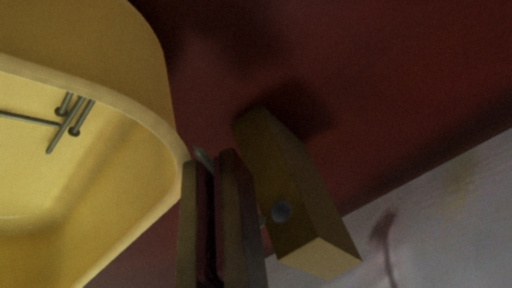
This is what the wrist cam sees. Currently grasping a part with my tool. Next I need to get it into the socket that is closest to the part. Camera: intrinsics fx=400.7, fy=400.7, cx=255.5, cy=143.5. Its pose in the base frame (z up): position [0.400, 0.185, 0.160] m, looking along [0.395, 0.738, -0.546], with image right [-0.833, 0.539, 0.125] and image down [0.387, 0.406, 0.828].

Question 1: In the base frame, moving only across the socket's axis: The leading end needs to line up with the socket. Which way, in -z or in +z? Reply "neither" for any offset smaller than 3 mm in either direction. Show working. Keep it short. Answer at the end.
Move down in the image ≈ -7.9 mm, along [0.67, 0.00, 0.74]
Move away from the camera ≈ 1.2 mm, along [0.74, 0.00, -0.67]
z: -7.9 × 0.74 + 1.2 × -0.67 = -6.6 mm
Final answer: -z
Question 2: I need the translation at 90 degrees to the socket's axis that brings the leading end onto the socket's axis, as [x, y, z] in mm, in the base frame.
[-4.4, 0.0, -6.7]
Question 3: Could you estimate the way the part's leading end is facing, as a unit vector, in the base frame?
[0.23, 0.97, 0.06]
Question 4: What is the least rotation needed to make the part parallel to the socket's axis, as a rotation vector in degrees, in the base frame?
[-4, 0, 13]
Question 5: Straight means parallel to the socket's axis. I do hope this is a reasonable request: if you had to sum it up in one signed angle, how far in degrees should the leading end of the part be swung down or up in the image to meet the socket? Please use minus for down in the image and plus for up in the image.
+11°
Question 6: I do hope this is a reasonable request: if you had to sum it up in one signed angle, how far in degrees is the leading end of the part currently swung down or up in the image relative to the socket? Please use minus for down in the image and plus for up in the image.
-11°
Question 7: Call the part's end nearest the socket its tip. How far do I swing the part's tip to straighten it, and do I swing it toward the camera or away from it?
7°, toward the camera
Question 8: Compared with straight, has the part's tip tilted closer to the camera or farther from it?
Farther from the camera.
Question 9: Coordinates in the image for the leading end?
(259, 221)
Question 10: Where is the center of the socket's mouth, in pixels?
(280, 211)
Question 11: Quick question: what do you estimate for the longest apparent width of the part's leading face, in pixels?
14 px
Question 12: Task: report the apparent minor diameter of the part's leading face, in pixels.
12 px
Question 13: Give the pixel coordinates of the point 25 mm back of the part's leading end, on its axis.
(236, 195)
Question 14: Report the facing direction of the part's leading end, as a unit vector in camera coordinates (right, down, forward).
[0.34, 0.53, 0.77]
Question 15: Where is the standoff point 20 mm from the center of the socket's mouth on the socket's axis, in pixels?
(256, 197)
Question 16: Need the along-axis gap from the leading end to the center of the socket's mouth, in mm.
12.6 mm
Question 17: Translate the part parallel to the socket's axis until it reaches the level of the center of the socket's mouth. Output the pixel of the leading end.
(274, 229)
